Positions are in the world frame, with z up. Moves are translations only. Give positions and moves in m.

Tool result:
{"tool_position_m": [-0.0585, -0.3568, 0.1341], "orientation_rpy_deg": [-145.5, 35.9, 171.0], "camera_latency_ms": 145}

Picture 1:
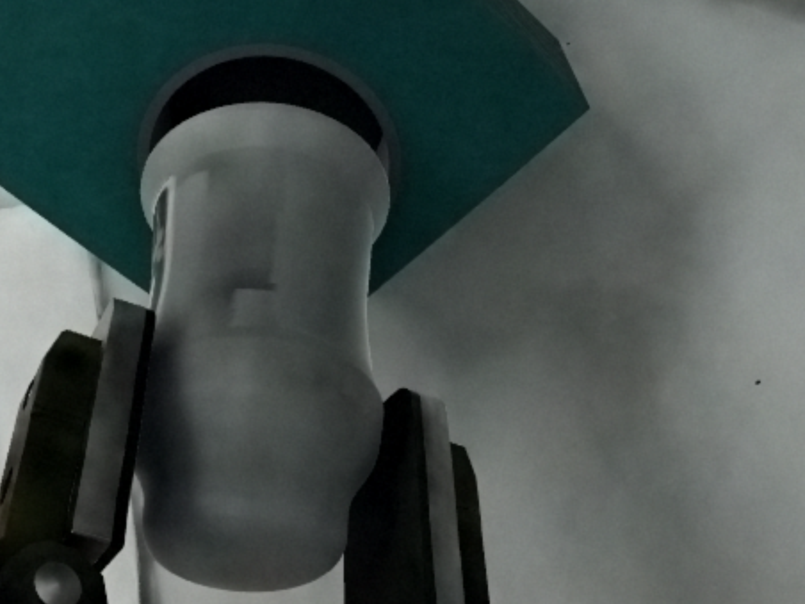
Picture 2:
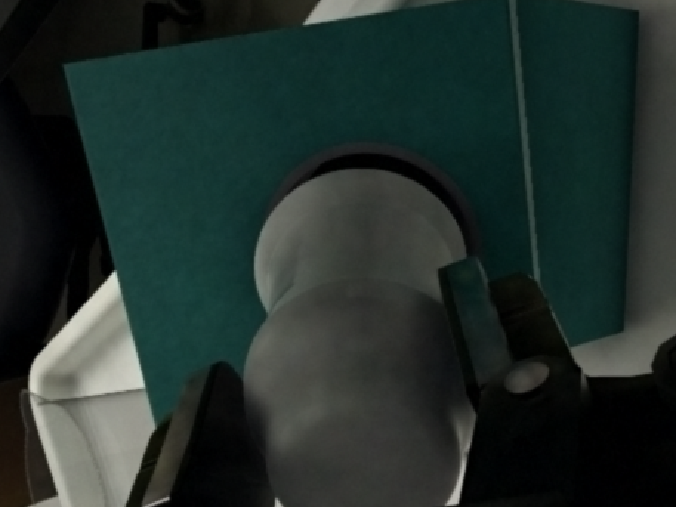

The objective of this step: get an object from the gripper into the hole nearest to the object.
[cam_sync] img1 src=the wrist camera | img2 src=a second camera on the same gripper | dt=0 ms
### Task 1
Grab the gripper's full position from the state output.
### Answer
[-0.0585, -0.3568, 0.1341]
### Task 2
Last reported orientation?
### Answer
[-145.5, 35.9, 171.0]
